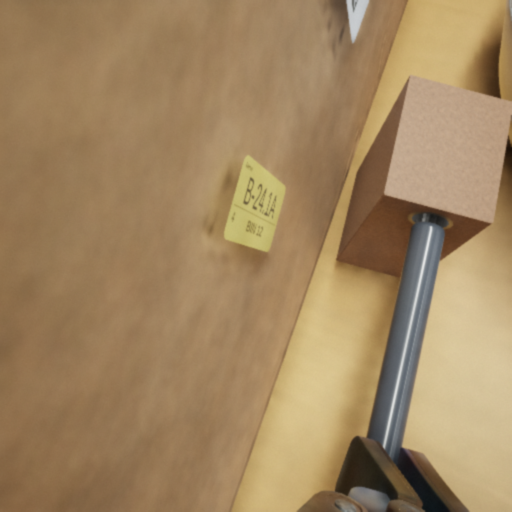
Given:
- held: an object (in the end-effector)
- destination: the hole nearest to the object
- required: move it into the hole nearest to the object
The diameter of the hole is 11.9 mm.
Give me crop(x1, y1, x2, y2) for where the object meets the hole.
crop(352, 170, 512, 330)
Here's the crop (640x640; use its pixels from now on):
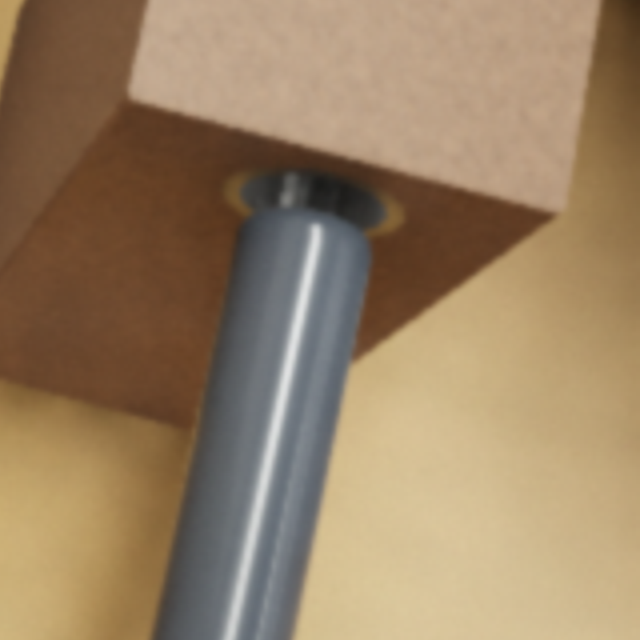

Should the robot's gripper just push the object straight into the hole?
Yes. It's lined up and straight, so slide it straight in.

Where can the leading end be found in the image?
(307, 224)

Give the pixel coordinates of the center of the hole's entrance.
(312, 204)

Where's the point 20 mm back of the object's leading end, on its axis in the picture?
(259, 454)

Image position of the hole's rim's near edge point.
(318, 176)

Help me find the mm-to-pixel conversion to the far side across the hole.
4.5

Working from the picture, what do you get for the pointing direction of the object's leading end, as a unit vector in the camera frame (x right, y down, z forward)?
[0.26, -0.94, 0.23]

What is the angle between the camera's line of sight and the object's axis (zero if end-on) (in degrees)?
70

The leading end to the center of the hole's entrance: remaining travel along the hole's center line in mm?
1.9 mm

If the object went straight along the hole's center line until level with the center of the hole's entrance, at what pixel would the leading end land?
(311, 203)

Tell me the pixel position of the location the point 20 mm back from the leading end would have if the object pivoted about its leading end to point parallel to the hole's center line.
(262, 453)
